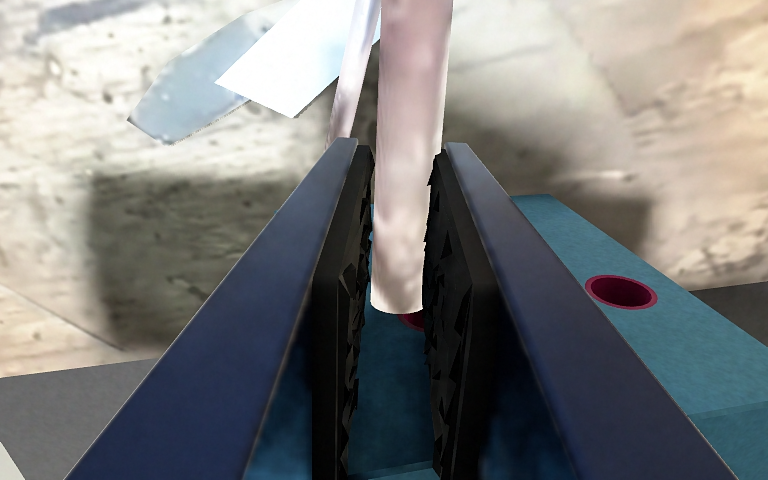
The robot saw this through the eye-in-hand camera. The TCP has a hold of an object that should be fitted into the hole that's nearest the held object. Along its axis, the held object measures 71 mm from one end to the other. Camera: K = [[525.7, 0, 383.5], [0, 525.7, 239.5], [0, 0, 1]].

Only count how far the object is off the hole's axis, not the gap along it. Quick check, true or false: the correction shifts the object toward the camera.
False

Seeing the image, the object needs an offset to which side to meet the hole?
The right

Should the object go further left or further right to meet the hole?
right

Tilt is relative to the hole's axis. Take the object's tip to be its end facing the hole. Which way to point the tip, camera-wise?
Away from the camera.

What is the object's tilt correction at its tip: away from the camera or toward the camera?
The tip needs 4° away from the camera.

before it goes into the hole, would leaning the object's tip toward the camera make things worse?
yes
